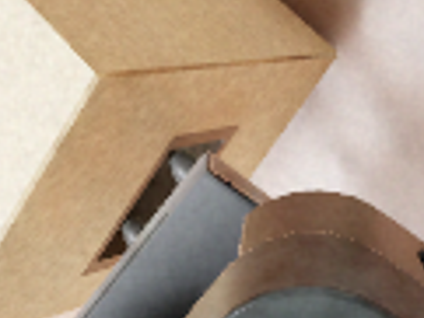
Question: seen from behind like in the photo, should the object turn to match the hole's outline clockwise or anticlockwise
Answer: anticlockwise

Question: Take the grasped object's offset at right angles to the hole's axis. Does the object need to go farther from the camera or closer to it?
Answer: Farther from the camera, by 9 mm.

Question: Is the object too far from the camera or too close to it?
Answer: Too close to the camera, by 9 mm.

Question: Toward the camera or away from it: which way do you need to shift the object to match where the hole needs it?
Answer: Away
